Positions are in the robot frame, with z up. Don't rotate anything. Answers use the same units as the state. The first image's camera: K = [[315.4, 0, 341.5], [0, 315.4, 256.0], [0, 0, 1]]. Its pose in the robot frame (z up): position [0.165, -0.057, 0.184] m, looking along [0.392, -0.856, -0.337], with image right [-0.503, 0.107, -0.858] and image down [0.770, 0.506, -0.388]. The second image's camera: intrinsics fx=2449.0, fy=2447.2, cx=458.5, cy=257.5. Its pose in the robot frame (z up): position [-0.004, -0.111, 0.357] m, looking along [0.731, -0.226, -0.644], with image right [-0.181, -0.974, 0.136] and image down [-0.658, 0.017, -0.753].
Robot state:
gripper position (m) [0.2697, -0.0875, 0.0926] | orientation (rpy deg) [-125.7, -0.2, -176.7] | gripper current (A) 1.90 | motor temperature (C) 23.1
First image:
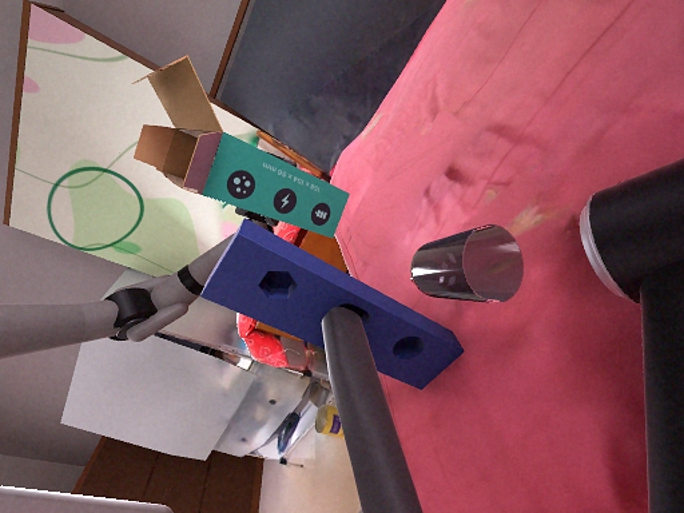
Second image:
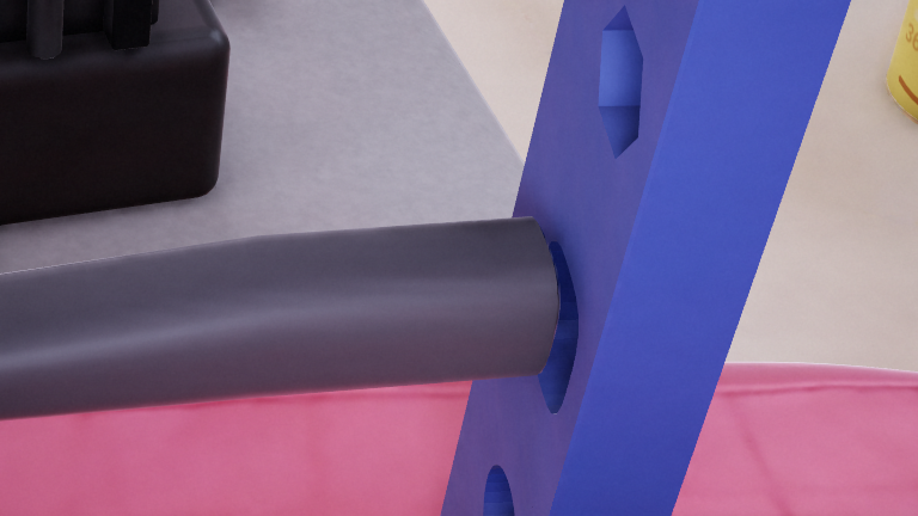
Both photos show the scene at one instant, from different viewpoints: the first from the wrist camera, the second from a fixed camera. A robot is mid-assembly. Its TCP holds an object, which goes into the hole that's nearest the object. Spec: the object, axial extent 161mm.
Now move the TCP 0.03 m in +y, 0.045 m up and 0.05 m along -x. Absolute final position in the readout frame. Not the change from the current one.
[0.2197, -0.0575, 0.1376]
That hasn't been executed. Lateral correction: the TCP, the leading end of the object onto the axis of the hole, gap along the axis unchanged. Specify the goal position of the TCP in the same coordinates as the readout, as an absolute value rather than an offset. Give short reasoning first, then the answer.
Now at [0.2697, -0.0875, 0.0926]
Move by [-0.0009, 0.0000, -0.0063]
x: 0.2697 - 0.0009 = 0.2688
y: -0.0875 + 0.0000 = -0.0875
z: 0.0926 - 0.0063 = 0.0863
Answer: [0.2688, -0.0875, 0.0863]
